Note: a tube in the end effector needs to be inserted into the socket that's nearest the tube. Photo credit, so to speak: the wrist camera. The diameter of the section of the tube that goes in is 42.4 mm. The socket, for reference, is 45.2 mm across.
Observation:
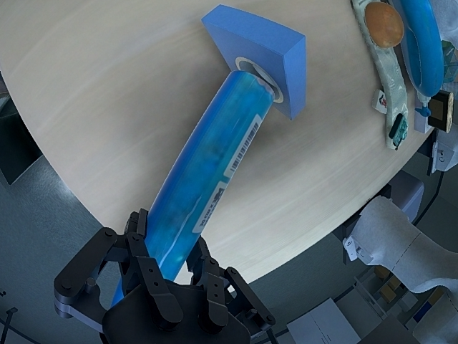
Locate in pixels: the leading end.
(252, 85)
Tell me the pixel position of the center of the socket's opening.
(258, 80)
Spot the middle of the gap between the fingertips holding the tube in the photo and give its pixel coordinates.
(166, 230)
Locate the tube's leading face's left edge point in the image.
(230, 72)
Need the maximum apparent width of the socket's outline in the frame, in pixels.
54
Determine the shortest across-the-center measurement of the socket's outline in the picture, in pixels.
17
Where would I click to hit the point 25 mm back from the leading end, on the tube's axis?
(237, 110)
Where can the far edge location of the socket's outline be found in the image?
(253, 85)
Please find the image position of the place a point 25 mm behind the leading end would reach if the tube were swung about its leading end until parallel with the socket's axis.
(231, 106)
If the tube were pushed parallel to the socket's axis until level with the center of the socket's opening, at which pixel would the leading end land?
(258, 79)
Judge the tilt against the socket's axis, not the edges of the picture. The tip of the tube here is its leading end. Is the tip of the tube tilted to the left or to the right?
The tip is tilted to the left.
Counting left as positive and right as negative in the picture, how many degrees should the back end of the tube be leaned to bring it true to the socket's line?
12°
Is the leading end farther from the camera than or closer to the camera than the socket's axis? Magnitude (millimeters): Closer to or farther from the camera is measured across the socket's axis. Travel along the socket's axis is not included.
Unclear from this view: probably between 10.0 mm closer and 2.0 mm farther. A closer look or another angle would help.
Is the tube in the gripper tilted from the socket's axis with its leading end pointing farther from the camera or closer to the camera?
Farther
